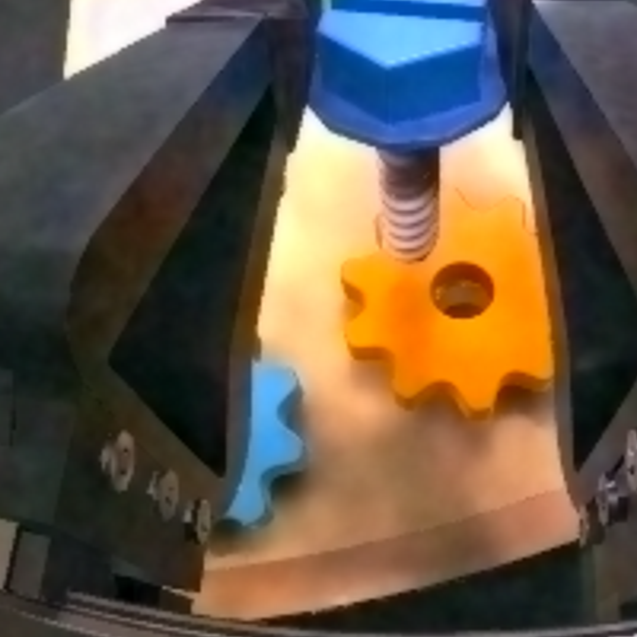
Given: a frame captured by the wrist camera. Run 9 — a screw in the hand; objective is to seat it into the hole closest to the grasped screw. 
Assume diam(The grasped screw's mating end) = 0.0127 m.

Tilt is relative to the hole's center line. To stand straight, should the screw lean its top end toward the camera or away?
toward
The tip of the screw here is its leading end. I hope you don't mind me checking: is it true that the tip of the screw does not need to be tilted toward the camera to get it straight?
Yes
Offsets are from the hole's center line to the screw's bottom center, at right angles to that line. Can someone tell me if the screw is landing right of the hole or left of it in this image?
It's landing left of it.
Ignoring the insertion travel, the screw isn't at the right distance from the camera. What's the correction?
Bring it closer to the camera.
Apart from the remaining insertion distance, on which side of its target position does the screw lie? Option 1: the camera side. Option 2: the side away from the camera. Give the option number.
2
